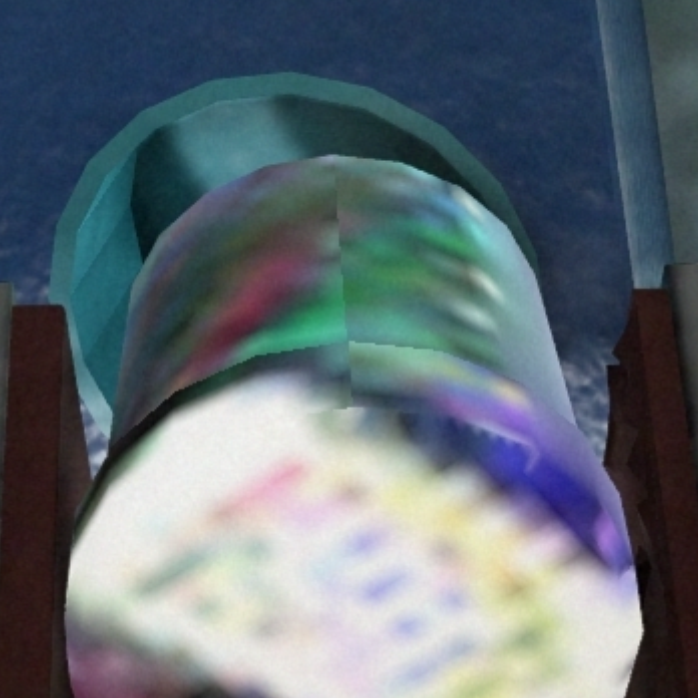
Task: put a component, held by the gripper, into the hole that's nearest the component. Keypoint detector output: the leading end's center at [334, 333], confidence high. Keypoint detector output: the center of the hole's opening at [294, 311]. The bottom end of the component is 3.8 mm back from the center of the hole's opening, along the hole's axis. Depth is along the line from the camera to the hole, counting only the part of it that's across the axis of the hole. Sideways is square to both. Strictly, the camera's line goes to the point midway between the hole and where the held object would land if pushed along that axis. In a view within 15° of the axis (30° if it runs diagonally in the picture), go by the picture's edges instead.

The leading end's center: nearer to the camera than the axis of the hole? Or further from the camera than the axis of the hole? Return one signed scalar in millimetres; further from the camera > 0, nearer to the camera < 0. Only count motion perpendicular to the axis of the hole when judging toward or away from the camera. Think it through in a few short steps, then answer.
Leading end at [334, 333], hole at [294, 311]
Gap along the axis ≈ 3.8 mm
Pushed straight in, it lands at [343, 310]
Its miss has a component of 20.0 px nearer to the camera
Scale that way ≈ 13.07 px/mm
Offset = 20.0 / 13.07 = 1.5 mm
So: -1.5
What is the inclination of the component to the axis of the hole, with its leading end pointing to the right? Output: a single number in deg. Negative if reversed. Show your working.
Leading end at [334, 333]
30 mm back along its center line: [353, 641]
If it were straight, that would be at [246, 560]
The difference has a component of 131.2 px to the right
At about 17.8 px/mm, that's 131.2 / 17.8 = 7.4 mm
Its tail end leans asin(7.4 / 30) = 14° that way, so its leading end points to the left
So: -14
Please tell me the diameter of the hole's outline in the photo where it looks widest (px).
458 px
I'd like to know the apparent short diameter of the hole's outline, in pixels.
408 px
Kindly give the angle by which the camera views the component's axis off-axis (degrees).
35 deg
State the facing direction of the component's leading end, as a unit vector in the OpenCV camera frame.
[-0.05, -0.51, 0.86]
